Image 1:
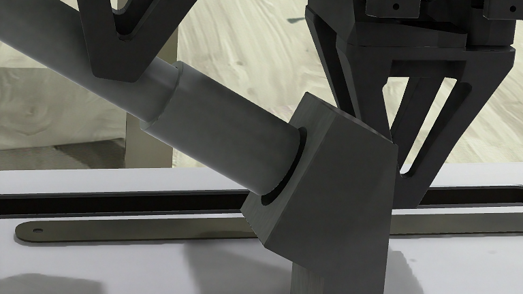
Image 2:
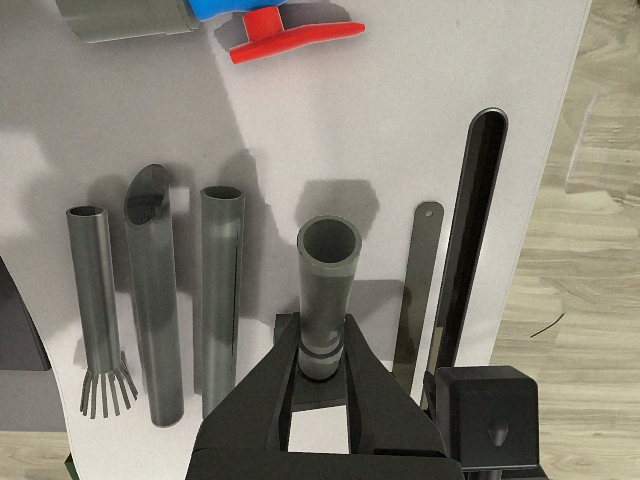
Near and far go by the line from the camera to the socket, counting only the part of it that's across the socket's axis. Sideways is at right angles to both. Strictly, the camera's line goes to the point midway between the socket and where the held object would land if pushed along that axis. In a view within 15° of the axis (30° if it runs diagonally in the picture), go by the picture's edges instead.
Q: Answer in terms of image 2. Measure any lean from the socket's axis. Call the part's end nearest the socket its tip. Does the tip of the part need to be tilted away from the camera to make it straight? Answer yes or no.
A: no

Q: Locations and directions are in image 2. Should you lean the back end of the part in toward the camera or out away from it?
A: away

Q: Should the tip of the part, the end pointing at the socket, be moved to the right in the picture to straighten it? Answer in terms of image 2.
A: No

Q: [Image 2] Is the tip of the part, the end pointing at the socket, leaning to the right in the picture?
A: Yes

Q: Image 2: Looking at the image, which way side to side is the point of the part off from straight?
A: Right
